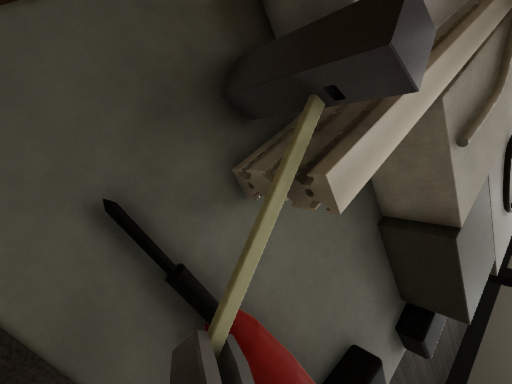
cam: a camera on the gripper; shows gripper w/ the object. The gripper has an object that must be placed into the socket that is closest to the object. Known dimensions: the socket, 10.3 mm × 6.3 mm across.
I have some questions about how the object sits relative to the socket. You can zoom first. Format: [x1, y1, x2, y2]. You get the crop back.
[270, 60, 370, 160]
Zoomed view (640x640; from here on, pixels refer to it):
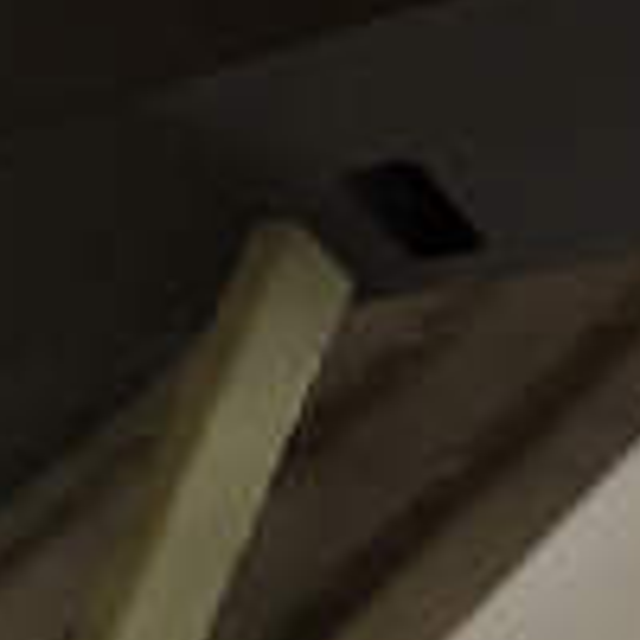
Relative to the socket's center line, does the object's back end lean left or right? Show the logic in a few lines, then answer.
Leading end at (306, 249)
20 mm back along its center line: (199, 500)
If it were straight, that would be at (213, 502)
The difference has a component of 14.4 px left
At about 14.76 px/mm, that's 14.4 / 14.76 = 1.0 mm
Its back end leans asin(1.0 / 20) = 3° that way, so its leading end points right
So: left
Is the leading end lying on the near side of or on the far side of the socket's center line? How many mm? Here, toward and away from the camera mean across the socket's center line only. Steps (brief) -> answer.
Leading end at (306, 249), socket at (413, 212)
Gap along the axis ≈ 2.8 mm
Pushed straight in, it lands at (318, 216)
Its miss has a component of 32.0 px to the far side
Scale that way ≈ 8.43 px/mm
Offset = 32.0 / 8.43 = 3.8 mm
So: far side, 3.8 mm
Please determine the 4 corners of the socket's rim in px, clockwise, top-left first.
(333, 174), (411, 155), (491, 249), (414, 263)
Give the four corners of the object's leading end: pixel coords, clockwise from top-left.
(251, 219), (294, 210), (360, 280), (316, 286)
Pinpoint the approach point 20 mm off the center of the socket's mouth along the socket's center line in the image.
(320, 471)
